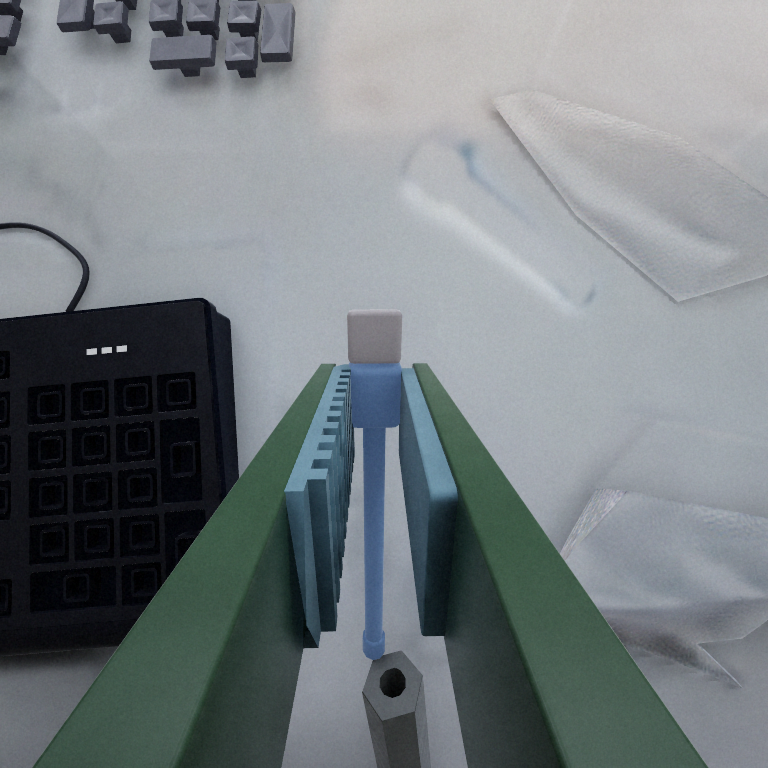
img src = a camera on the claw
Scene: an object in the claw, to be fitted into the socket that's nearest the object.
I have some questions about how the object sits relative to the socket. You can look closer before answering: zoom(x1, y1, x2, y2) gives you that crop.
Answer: zoom(320, 600, 470, 750)
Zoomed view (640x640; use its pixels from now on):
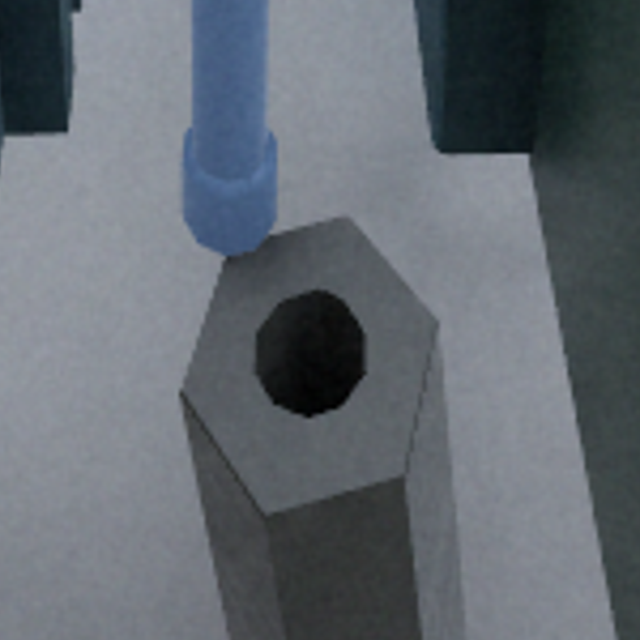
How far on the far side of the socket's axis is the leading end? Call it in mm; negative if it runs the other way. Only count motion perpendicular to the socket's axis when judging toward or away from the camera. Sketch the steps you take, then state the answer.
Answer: Leading end at [229, 212], socket at [309, 353]
Gap along the axis ≈ 0.9 mm
Pushed straight in, it lands at [231, 220]
Its miss has a component of 149.5 px to the far side
Scale that way ≈ 15.01 px/mm
Offset = 149.5 / 15.01 = 10.0 mm
Final answer: 10.0
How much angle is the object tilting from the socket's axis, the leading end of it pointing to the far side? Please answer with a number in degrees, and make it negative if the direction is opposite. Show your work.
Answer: If it were straight, the object would be seen about 31° from end-on
It's seen about 30° from end-on
Its rear end leans 31 - 30 = 1° to the near side, so its leading end points to the far side
Final answer: 1
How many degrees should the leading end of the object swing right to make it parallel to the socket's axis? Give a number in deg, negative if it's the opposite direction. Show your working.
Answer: Leading end at [229, 212]
20 mm back along its center line: [226, 39]
If it were straight, that would be at [200, 38]
The difference has a component of 25.7 px right
At about 13.87 px/mm, that's 25.7 / 13.87 = 1.9 mm
Its rear end leans asin(1.9 / 20) = 5° that way, so its leading end points left
Final answer: 5
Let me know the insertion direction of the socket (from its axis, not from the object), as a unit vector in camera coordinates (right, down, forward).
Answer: [0.10, 0.93, 0.36]
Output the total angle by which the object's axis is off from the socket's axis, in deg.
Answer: 5°
